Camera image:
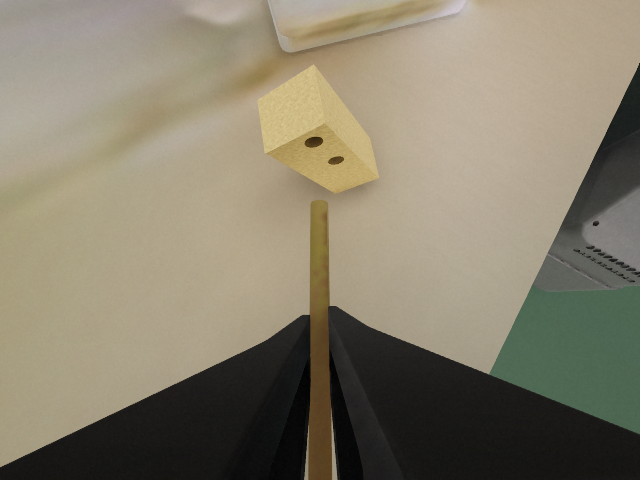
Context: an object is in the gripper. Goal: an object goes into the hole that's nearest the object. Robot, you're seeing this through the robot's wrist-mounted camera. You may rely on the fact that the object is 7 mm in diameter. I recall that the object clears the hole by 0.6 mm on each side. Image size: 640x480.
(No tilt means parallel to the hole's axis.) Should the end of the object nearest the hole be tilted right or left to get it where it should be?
left

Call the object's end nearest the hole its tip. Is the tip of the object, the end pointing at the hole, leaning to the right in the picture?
Yes

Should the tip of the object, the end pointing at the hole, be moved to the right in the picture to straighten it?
No

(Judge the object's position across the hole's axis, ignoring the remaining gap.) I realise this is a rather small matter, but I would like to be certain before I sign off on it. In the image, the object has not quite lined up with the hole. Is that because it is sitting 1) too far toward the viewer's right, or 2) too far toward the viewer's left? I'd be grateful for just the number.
2

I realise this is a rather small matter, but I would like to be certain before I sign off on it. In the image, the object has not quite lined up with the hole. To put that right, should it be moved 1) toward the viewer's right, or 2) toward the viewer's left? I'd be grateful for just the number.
1

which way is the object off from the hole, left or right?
left

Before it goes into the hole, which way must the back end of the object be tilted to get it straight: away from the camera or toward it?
The back end must be tilted 6° away from the camera.

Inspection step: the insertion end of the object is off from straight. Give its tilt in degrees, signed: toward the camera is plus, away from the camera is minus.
-6°

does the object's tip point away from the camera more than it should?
yes

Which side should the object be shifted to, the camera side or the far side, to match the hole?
The far side, 6 mm.
